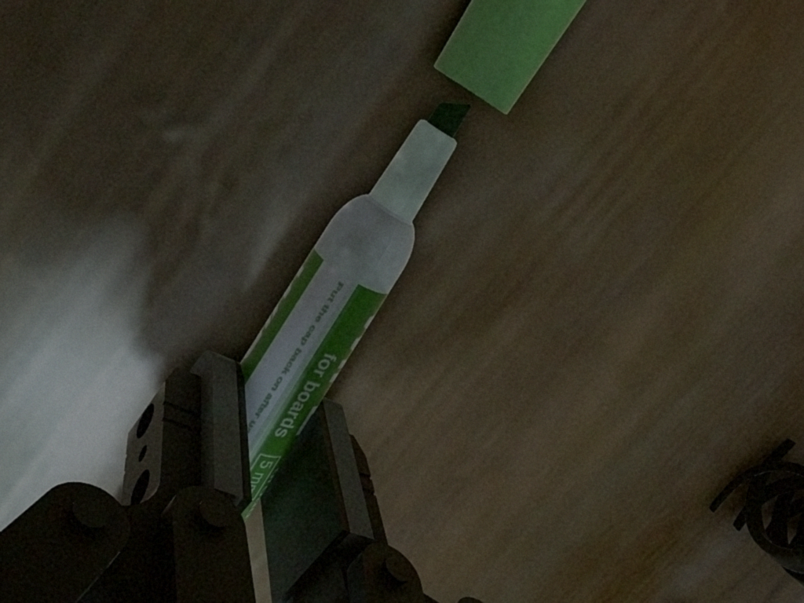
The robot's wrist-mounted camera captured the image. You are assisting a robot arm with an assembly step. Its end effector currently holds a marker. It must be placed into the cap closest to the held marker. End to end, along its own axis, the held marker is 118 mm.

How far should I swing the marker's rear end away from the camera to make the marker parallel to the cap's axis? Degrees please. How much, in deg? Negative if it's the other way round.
1
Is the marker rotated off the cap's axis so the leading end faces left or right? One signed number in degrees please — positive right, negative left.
0
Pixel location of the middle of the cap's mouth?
[470, 90]
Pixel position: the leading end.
[464, 100]
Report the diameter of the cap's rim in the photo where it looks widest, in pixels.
75 px
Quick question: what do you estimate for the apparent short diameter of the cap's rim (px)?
0 px
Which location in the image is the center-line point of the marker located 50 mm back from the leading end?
[318, 330]
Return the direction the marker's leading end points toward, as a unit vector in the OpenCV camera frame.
[0.53, -0.82, -0.22]
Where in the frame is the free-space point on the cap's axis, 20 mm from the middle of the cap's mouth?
[409, 185]
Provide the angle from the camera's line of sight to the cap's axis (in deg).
90°
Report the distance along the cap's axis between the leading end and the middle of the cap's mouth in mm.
2.0 mm
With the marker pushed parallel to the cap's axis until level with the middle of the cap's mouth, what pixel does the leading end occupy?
[470, 91]
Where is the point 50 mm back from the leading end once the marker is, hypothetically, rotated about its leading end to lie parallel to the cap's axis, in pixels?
[319, 328]
